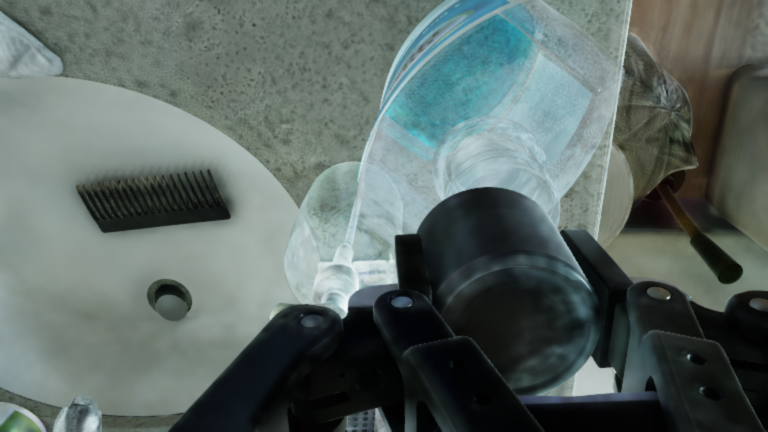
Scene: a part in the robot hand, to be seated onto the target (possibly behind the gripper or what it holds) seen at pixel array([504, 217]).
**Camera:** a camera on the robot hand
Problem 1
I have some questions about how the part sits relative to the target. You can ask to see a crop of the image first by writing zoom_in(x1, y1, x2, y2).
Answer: zoom_in(330, 100, 600, 370)
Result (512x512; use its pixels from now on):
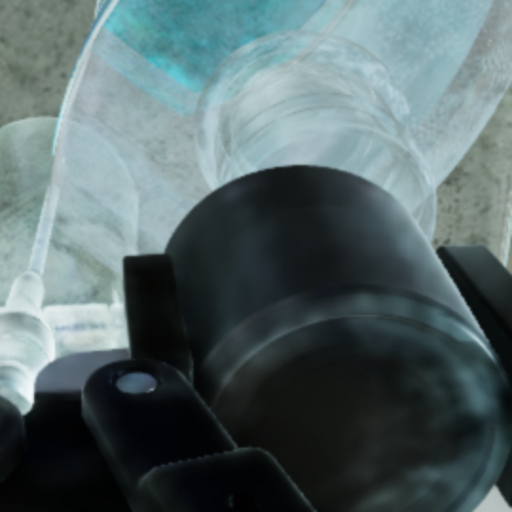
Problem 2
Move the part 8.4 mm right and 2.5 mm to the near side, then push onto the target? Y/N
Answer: No. Swing the part's rear end 3.9° left, pivoting on its leading end. Then make that move, and slide it straight on.
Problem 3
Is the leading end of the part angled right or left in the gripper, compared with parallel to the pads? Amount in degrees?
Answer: Right, 0.8°
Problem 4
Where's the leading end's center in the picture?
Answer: [293, 288]
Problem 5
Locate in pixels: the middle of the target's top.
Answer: [330, 222]
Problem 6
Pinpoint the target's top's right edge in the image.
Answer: [436, 194]
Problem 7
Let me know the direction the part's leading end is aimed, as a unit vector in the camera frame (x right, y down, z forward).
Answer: [-0.01, -0.38, 0.92]
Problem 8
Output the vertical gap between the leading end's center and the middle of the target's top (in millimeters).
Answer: 14.1 mm
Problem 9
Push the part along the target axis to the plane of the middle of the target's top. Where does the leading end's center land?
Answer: [284, 249]
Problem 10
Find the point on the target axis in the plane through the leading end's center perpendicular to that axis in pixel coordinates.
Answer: [343, 260]
